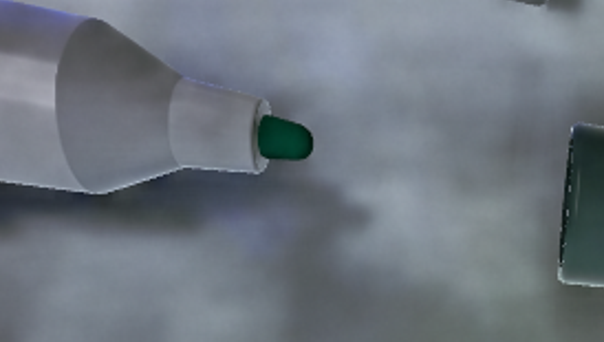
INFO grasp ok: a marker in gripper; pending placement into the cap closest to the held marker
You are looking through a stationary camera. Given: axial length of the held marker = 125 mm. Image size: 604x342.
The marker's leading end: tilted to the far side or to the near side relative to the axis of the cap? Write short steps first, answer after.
If it were straight, the marker would be seen about 105° from end-on
It's seen about 100° from end-on
Its tail end leans 105 - 100 = 5° to the near side, so its leading end points to the far side
Answer: Far side
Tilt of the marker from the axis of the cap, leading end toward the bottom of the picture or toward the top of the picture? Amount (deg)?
Down, 1 deg
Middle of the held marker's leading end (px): (312, 144)
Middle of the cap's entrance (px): (565, 203)
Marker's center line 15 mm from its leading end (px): (116, 111)
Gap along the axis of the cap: 24.0 mm
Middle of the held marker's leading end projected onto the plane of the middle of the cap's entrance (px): (567, 182)
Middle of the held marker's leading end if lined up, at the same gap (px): (309, 168)
